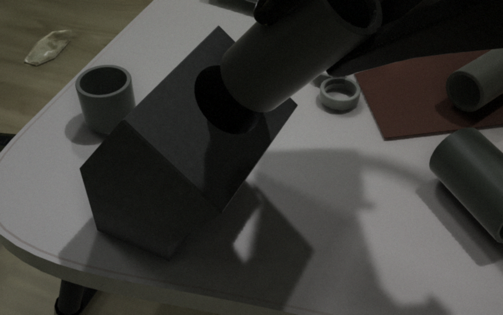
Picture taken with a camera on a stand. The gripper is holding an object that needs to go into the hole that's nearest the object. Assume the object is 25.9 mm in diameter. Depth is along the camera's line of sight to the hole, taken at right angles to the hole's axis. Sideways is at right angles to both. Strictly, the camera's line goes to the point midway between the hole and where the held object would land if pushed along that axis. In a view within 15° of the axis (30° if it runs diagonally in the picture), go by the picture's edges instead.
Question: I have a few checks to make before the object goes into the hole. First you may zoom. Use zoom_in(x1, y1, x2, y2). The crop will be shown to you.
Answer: zoom_in(120, 0, 360, 240)
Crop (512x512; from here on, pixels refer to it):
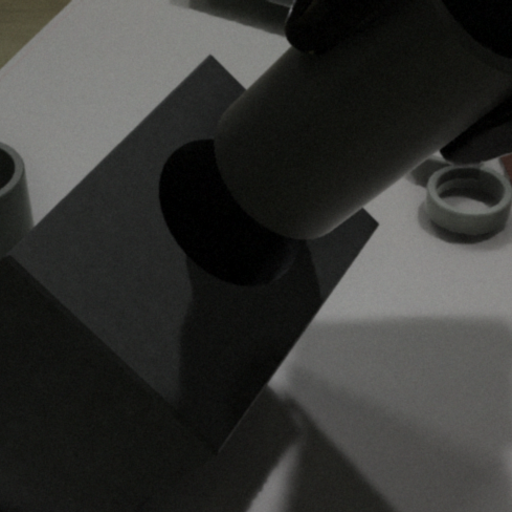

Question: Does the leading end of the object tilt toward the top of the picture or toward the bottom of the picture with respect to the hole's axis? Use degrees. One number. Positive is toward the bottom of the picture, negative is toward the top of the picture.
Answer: -1

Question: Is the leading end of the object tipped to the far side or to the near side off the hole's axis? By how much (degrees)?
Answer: 0°

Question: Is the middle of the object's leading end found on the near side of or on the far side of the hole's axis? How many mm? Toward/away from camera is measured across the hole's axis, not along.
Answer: Far side, 2 mm
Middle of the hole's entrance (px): x=231, y=211
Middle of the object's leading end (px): x=281, y=168
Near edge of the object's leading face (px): x=238, y=206
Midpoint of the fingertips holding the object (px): x=378, y=82
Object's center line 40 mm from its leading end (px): x=440, y=32
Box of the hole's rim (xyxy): [159, 139, 299, 286]
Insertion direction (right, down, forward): [-0.54, 0.38, 0.75]
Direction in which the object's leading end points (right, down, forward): [-0.55, 0.37, 0.75]
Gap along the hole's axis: 13 mm
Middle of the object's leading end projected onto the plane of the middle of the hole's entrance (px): x=240, y=205
